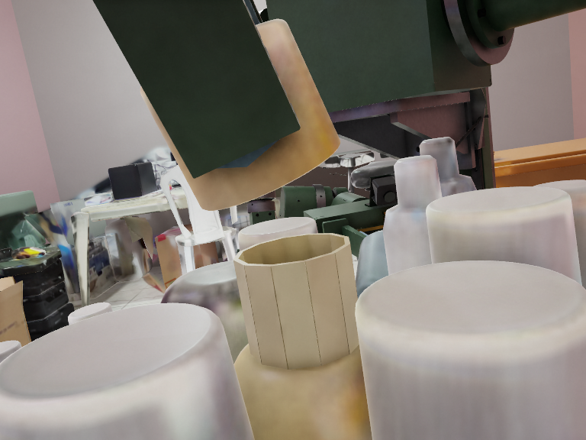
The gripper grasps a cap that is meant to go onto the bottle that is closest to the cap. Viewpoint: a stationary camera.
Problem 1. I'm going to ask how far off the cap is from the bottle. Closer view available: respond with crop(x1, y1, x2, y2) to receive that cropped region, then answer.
crop(160, 90, 420, 350)
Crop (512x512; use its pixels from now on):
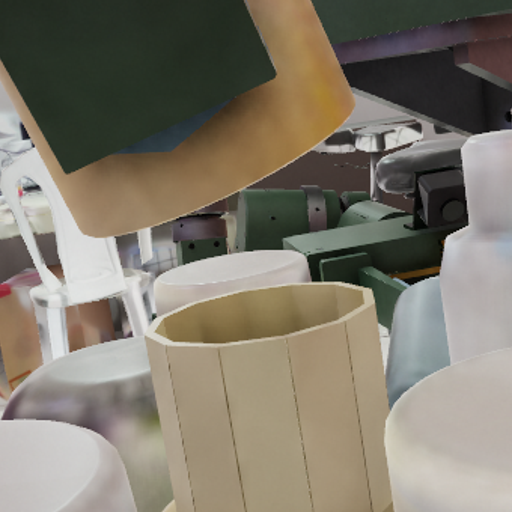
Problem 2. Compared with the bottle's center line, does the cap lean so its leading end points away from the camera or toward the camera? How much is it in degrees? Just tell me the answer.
Away, 8 degrees
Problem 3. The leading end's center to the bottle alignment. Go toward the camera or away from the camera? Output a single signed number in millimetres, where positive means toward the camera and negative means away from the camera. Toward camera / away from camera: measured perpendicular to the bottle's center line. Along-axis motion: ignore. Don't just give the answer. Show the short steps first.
Leading end at [217, 165], bottle at [260, 311]
Gap along the axis ≈ 22.4 mm
Pushed straight on, it lands at [244, 328]
Its miss has a component of 14.4 px toward the camera
Scale that way ≈ 1.7 px/mm
Offset = 14.4 / 1.7 = 8.5 mm
Answer: -8.5
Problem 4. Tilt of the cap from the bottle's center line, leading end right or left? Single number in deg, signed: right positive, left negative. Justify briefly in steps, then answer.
Leading end at [217, 165]
10 mm back along its center line: [184, 95]
If it were straight, that would be at [205, 88]
The difference has a component of 21.5 px left
At about 7.75 px/mm, that's 21.5 / 7.75 = 2.8 mm
Its top leans asin(2.8 / 10) = 16° that way, so its leading end points right
Answer: 16
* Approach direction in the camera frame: [0.15, 0.97, 0.17]
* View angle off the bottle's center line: 77 degrees
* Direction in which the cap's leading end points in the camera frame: [0.41, 0.86, 0.30]
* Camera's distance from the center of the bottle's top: 13.3 cm
